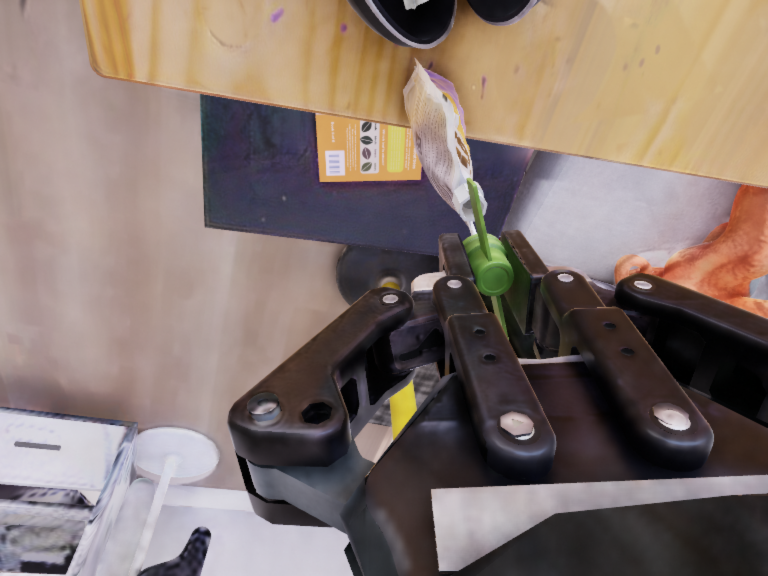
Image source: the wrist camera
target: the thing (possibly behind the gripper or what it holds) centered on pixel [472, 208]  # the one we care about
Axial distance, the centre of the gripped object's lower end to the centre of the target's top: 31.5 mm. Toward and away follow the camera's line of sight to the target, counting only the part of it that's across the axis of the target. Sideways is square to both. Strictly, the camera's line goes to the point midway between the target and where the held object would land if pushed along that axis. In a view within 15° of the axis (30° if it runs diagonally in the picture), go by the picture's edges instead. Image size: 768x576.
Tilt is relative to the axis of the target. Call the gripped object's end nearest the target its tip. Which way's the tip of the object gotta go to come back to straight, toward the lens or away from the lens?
Toward
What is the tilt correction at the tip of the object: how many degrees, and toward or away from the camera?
8° toward the camera
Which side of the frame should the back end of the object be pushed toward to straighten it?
Left
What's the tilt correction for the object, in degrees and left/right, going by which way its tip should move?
5° right
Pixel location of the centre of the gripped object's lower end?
[479, 256]
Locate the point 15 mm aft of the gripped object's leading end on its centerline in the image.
[491, 273]
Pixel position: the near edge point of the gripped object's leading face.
[468, 236]
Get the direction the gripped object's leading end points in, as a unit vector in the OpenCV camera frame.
[-0.09, -0.46, 0.88]
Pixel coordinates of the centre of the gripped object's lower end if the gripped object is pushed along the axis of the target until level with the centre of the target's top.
[460, 215]
